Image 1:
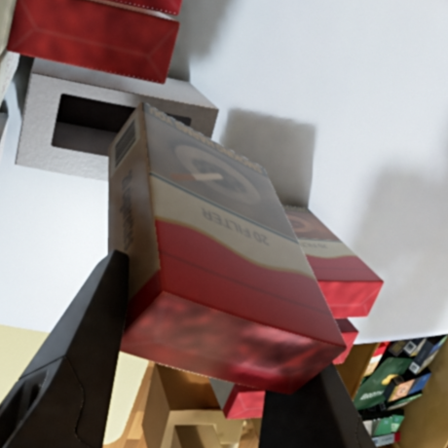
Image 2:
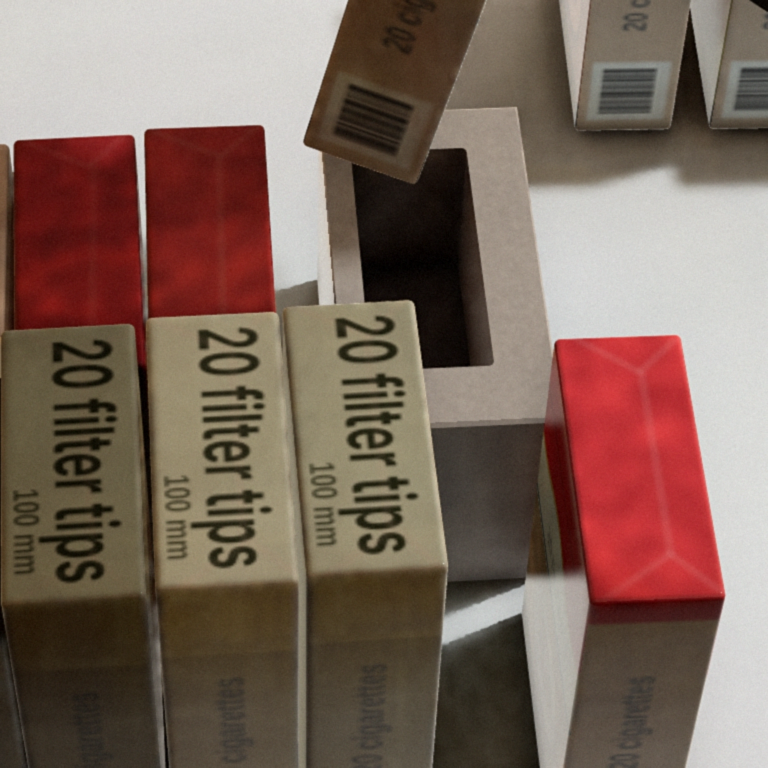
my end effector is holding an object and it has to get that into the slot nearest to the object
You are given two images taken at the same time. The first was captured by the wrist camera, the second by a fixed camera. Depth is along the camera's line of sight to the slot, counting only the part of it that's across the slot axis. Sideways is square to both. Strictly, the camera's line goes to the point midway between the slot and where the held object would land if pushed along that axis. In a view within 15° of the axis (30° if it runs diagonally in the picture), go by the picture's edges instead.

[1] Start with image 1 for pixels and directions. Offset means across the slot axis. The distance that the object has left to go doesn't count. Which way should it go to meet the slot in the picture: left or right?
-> Left
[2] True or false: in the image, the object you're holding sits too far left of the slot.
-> False
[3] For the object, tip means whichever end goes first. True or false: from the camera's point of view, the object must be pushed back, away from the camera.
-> False
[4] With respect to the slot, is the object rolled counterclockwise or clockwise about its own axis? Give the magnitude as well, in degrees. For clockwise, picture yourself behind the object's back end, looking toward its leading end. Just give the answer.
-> 18° clockwise
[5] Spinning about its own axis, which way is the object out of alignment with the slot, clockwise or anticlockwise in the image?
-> It's out clockwise.
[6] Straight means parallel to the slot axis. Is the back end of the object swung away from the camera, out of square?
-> Yes
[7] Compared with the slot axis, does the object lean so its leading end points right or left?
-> Right
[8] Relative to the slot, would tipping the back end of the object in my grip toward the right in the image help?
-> Yes
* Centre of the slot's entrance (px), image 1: (121, 132)
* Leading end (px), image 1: (188, 158)
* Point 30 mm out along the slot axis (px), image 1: (131, 158)
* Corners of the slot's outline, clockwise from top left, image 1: (61, 92), (192, 117), (178, 168), (50, 146)
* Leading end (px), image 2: (393, 63)
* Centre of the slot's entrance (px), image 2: (420, 255)
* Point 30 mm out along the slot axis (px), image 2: (425, 151)
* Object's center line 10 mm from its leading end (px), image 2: (406, 29)
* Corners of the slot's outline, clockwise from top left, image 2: (350, 152), (466, 147), (494, 365), (370, 371)
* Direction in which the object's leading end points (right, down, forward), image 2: [-0.23, 0.56, 0.80]
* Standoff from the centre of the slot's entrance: 33.1 mm
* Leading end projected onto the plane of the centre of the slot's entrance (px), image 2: (389, 180)
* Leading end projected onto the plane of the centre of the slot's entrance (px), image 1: (169, 130)
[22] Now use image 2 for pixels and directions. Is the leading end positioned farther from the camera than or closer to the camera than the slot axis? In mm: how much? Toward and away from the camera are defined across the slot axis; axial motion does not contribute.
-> 19.4 mm farther
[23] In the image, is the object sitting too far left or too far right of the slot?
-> Left
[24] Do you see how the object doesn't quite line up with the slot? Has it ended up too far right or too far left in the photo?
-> It's ended up too far left.
